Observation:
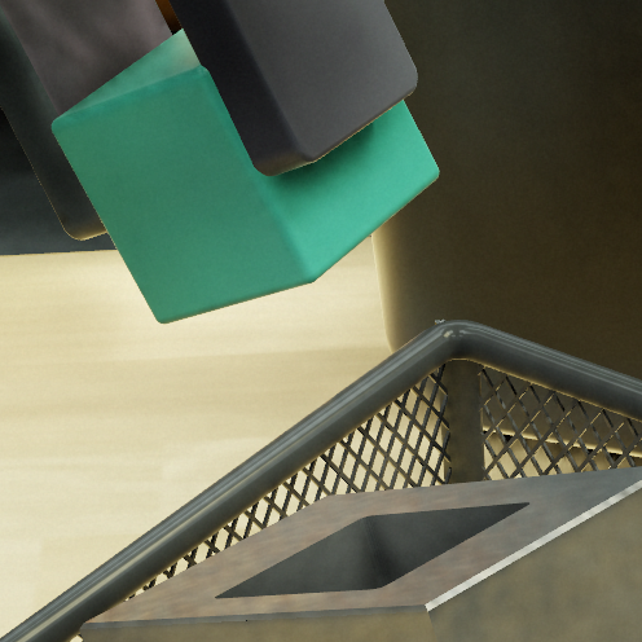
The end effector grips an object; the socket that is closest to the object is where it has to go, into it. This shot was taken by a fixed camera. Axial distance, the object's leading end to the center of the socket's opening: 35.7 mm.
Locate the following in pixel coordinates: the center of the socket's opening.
[372, 550]

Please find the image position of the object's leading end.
[300, 252]

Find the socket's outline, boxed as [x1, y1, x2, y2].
[210, 501, 534, 599]

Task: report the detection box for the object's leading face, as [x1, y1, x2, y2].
[156, 174, 447, 329]

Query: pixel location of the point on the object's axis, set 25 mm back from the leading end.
[191, 49]

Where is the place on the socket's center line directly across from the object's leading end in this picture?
[279, 250]

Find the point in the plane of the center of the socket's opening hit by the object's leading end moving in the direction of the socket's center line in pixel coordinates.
[394, 558]

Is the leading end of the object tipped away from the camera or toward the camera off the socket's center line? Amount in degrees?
Away, 5°

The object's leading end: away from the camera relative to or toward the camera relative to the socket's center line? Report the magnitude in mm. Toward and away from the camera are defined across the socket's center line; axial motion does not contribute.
Toward, 7.3 mm

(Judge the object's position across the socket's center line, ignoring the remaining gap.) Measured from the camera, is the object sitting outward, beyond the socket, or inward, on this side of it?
Inward

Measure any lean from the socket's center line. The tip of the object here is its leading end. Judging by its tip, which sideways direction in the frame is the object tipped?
Right

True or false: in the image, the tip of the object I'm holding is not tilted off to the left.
True
